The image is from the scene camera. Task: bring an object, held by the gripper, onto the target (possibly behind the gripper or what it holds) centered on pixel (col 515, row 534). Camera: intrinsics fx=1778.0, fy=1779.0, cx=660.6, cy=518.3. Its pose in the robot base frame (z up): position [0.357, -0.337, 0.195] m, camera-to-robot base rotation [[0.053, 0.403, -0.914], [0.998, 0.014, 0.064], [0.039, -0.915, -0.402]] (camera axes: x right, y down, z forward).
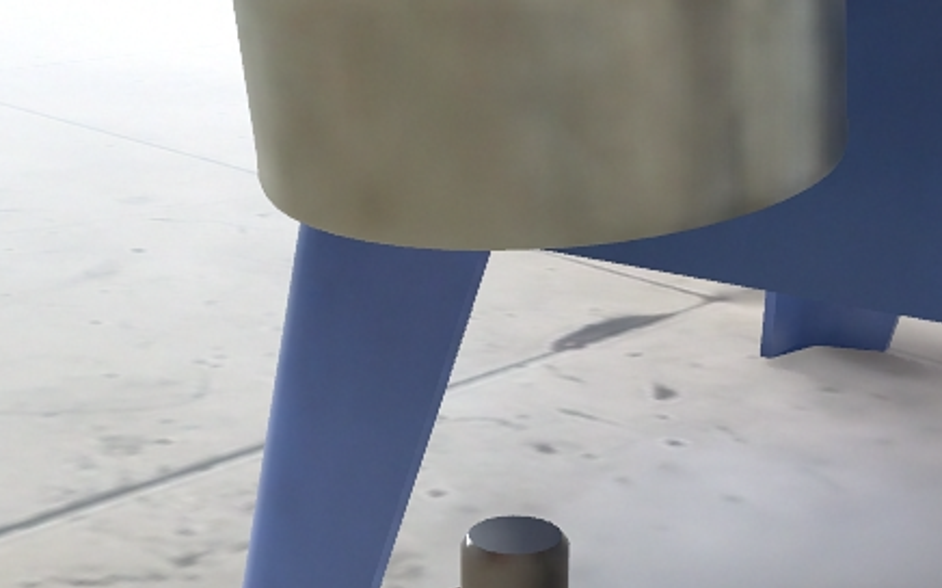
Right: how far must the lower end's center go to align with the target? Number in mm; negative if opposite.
-3.7
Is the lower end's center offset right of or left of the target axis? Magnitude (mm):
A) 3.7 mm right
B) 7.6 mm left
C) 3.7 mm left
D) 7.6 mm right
A
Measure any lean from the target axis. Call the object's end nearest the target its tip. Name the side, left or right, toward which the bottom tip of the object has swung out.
right
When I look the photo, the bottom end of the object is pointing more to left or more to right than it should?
right
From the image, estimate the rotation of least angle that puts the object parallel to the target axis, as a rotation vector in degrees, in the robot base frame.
[-6, -4, 0]
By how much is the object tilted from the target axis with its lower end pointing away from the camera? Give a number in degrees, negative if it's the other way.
4
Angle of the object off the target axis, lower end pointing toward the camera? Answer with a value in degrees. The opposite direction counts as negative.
-4
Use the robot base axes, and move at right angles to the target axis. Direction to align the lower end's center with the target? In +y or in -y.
-y
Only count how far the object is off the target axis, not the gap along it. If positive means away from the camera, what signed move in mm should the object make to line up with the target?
-7.5 mm
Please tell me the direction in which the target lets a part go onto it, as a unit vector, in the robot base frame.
[0.00, 0.00, -1.00]
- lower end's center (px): (555, 151)
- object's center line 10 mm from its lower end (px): (547, 51)
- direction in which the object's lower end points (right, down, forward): [0.05, 0.88, 0.47]
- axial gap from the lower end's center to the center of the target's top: 39.2 mm
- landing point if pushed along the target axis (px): (550, 506)
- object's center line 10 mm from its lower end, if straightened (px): (557, 50)
